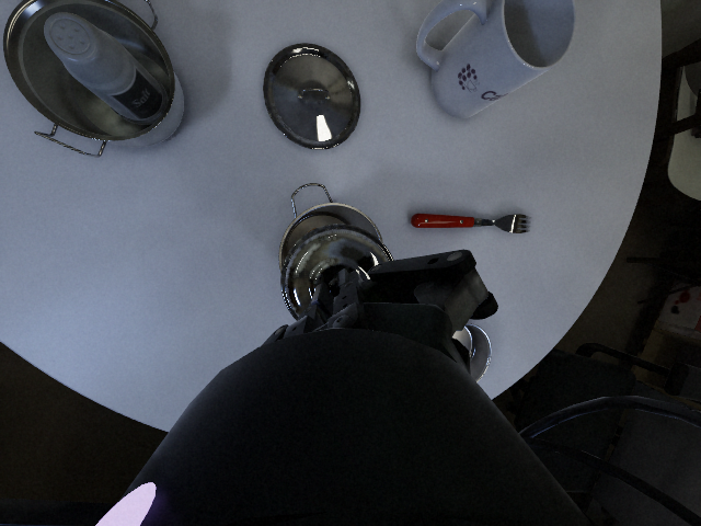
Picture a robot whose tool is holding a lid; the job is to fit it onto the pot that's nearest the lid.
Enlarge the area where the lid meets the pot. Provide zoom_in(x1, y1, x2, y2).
zoom_in(200, 170, 430, 400)
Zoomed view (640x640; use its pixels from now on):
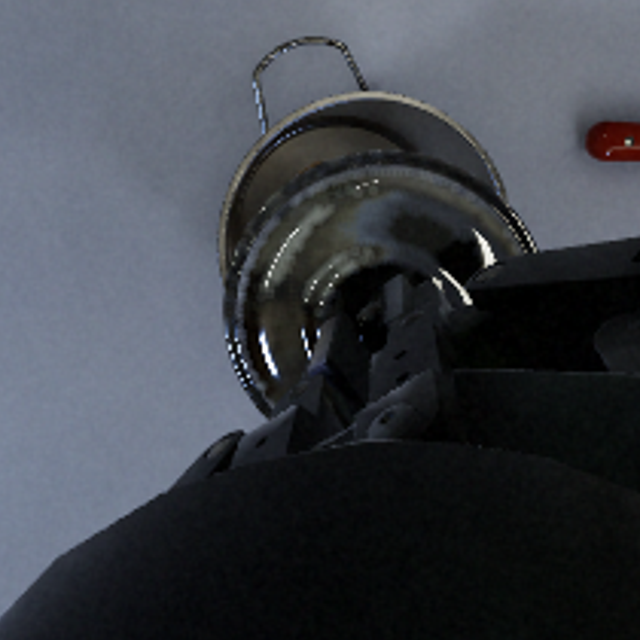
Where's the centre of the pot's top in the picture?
(374, 245)
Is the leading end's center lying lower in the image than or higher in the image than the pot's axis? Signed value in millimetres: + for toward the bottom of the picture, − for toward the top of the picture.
18
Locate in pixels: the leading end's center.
(386, 315)
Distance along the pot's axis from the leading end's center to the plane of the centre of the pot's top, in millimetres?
Unclear when looking along the axis: roughly 5 to 27 mm. A look from the side would help.
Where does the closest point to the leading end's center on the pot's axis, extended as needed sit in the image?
(387, 253)
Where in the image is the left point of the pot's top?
(216, 250)
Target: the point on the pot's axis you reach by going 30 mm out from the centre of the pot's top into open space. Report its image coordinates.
(396, 258)
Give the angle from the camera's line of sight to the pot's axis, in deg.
13
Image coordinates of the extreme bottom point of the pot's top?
(375, 391)
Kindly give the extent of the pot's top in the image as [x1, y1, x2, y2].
[217, 91, 513, 390]
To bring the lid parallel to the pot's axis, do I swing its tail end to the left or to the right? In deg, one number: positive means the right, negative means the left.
16
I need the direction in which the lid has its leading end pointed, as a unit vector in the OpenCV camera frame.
[0.01, -0.14, 0.99]
